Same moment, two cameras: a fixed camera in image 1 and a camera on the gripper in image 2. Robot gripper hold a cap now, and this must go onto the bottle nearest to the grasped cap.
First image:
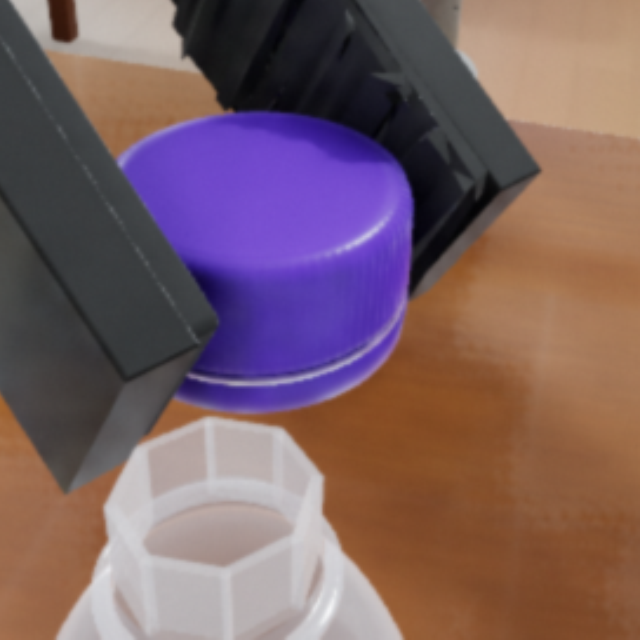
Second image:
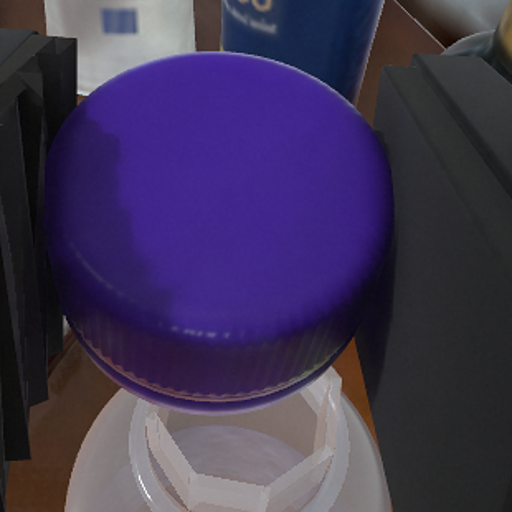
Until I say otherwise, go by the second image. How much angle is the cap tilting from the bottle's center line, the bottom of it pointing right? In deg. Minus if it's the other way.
-1

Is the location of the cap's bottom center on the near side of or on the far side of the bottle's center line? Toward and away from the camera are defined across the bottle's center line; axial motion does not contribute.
Far side

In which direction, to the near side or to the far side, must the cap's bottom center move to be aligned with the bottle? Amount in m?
Near side, 0.003 m

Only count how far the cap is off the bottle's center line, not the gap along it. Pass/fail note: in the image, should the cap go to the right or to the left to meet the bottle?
To the right

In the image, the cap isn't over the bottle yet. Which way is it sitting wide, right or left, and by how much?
Left, 5 mm
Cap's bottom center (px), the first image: (261, 312)
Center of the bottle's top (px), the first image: (216, 489)
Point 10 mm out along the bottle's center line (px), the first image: (213, 428)
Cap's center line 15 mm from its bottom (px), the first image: (258, 191)
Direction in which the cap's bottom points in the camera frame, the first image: [-0.08, 0.83, 0.56]
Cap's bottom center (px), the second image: (213, 271)
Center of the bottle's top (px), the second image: (244, 397)
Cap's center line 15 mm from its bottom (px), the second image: (220, 182)
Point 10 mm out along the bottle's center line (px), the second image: (249, 365)
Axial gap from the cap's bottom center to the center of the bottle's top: 0.026 m
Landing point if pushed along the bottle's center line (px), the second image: (208, 374)
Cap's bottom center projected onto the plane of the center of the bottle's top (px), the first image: (264, 483)

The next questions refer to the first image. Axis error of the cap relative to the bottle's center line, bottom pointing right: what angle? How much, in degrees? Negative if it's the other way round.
+1

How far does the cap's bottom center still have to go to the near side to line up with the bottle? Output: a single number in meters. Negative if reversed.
0.000
